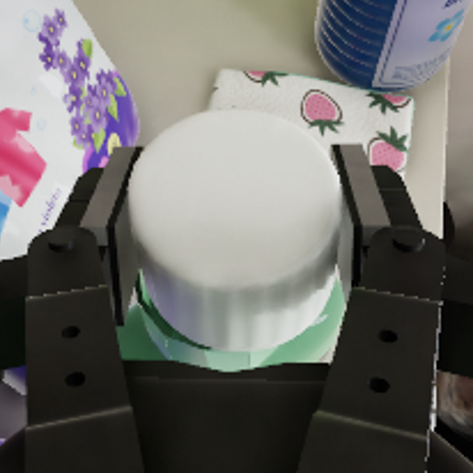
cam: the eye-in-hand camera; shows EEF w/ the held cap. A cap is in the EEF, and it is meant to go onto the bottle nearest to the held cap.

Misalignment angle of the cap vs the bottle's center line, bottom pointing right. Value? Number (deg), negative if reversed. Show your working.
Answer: Bottom at [237, 260]
30 mm back along its center line: [234, 196]
If it were straight, that would be at [237, 205]
The difference has a component of 2.2 px left
At about 5.11 px/mm, that's 2.2 / 5.11 = 0.4 mm
Its upper end leans asin(0.4 / 30) = 1° that way, so its bottom points right
Answer: 1

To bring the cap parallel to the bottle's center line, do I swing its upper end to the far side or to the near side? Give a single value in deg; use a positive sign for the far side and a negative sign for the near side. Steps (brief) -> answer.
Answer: If it were straight, the cap would be seen about 20° from end-on
It's seen about 24° from end-on
Its upper end leans 24 - 20 = 4° to the far side, so its bottom points to the near side
Answer: -4

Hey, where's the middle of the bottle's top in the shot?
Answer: [211, 266]

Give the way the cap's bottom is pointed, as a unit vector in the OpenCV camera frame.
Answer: [0.08, 0.63, 0.78]

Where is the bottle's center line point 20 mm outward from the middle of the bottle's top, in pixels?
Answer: [208, 232]

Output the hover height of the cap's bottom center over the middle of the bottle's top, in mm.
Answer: 3.2 mm

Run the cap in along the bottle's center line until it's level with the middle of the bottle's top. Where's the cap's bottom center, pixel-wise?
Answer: [238, 265]

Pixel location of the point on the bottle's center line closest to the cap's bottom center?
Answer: [211, 261]
